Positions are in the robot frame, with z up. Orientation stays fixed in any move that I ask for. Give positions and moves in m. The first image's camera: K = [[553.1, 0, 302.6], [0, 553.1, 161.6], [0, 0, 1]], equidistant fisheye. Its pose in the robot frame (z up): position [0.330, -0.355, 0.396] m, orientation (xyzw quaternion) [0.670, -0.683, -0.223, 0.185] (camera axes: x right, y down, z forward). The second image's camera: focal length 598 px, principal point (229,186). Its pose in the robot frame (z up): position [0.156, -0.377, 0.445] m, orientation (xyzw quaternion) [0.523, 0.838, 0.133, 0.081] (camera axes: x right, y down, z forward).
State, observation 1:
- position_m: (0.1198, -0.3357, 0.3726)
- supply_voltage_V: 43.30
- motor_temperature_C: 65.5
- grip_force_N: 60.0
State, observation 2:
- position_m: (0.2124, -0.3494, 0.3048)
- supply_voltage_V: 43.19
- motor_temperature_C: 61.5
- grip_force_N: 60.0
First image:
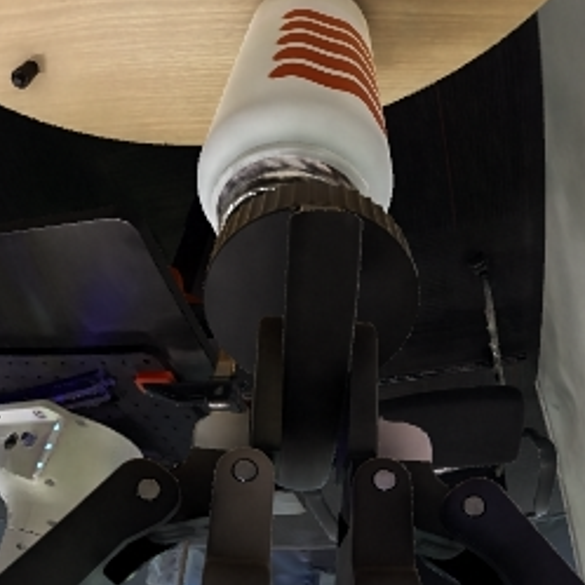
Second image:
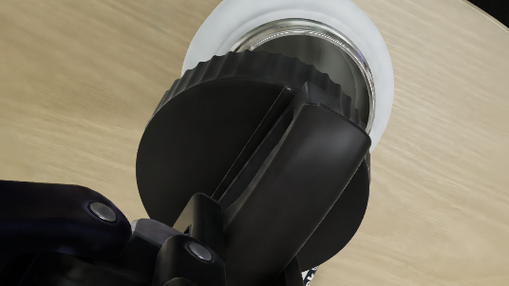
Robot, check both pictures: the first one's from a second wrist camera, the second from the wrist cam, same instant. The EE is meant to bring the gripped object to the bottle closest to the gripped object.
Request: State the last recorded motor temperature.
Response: 61.5 C

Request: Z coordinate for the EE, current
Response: 0.3048 m

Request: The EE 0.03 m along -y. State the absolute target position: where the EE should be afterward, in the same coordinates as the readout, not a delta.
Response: (0.2124, -0.3794, 0.3048)
